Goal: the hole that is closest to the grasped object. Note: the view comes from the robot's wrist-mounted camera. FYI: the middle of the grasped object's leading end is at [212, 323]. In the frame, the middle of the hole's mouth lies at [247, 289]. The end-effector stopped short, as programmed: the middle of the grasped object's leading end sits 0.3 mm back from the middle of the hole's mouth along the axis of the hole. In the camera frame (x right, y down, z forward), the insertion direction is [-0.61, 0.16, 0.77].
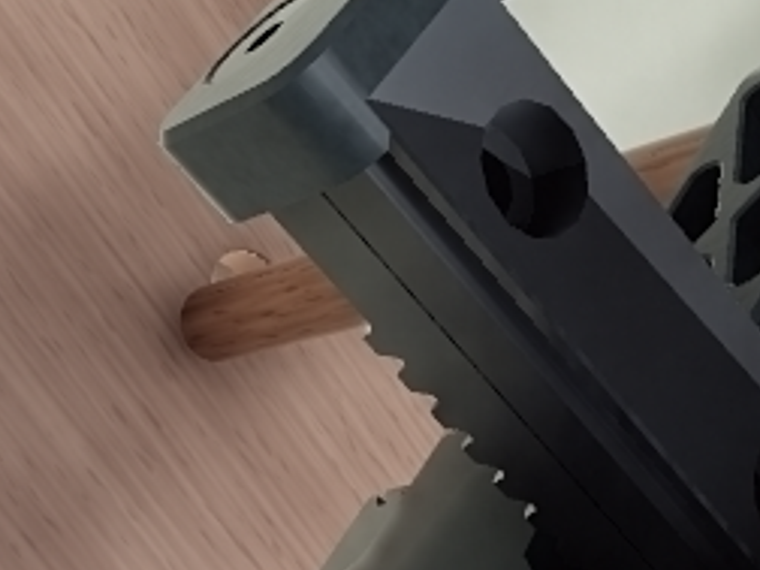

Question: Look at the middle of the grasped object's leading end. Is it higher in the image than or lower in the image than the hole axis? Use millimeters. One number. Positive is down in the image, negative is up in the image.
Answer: 3.5
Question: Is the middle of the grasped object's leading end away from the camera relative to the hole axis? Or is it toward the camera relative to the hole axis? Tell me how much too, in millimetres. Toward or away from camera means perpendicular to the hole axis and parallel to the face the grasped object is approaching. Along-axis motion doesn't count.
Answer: toward, 8.2 mm
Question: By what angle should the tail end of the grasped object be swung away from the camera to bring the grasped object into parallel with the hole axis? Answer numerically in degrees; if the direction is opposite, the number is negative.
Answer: 1
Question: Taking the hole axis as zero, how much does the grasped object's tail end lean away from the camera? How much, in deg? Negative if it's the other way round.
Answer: -1
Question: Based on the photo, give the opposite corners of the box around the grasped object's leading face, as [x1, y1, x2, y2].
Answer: [178, 285, 245, 362]
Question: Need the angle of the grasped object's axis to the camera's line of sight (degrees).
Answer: 31°
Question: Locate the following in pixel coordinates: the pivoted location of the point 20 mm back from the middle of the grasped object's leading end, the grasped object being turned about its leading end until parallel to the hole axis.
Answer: [284, 302]
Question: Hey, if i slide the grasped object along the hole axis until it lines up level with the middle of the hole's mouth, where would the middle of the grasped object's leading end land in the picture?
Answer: [211, 324]
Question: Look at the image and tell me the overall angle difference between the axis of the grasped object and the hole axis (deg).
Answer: 1°
